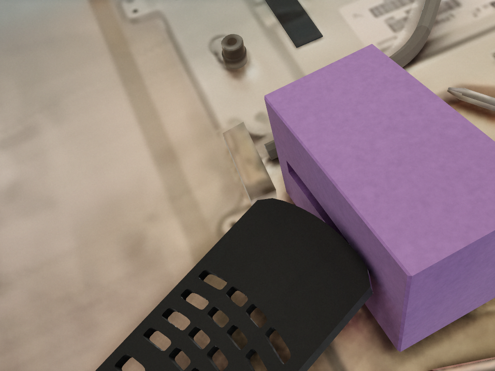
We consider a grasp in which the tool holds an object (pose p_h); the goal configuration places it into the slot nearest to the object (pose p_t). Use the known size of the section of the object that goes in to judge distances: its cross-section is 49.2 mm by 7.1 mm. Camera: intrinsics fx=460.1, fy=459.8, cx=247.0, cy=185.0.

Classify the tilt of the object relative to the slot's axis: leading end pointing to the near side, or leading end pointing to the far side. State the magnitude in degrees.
1° to the far side
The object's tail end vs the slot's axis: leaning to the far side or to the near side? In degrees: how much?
1° to the near side
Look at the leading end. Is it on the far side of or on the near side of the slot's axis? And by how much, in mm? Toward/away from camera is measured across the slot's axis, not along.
10 mm to the near side
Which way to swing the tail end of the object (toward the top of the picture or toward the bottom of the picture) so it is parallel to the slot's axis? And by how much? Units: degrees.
19° up
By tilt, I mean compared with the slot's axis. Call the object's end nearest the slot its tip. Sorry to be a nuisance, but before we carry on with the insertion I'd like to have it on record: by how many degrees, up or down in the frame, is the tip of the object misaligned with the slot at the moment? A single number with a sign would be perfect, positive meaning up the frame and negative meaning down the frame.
+19°
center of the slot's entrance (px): (321, 211)
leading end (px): (325, 225)
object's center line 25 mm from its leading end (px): (273, 282)
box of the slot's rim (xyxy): [286, 160, 362, 273]
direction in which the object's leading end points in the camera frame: [0.68, -0.71, 0.17]
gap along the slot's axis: 3 mm
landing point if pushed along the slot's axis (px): (334, 220)
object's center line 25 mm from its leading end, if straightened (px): (257, 261)
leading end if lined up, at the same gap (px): (312, 216)
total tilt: 20°
